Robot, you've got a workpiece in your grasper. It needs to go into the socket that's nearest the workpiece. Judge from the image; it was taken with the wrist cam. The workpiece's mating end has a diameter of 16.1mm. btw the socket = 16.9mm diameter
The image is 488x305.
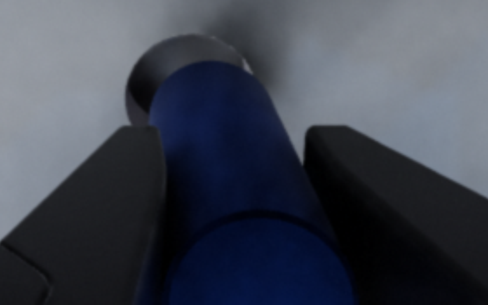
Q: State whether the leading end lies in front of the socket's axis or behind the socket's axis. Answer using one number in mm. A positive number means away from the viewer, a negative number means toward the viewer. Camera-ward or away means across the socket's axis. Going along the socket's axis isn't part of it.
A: 1.6
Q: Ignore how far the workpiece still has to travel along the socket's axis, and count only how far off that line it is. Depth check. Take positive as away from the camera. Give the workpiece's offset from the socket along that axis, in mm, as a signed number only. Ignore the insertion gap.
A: +1.6
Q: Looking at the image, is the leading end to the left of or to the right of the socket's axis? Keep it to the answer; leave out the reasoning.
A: Right
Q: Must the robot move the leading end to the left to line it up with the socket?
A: Yes
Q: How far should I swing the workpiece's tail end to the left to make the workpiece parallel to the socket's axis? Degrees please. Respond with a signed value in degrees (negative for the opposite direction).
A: 0
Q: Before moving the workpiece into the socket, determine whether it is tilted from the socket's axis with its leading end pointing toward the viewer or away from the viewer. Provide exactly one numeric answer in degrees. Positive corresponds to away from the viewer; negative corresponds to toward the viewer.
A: 1
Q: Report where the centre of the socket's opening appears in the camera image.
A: (190, 97)
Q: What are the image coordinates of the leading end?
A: (211, 119)
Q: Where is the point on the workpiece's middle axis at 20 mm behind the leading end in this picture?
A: (227, 175)
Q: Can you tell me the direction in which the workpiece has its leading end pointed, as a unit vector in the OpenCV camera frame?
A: [0.04, -0.15, 0.99]
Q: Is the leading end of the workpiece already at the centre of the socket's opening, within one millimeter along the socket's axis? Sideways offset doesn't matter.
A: No
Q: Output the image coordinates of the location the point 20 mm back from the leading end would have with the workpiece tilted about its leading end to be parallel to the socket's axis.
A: (228, 178)
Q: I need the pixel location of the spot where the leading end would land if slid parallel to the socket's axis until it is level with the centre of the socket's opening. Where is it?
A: (208, 105)
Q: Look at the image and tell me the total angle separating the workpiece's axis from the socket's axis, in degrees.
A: 1
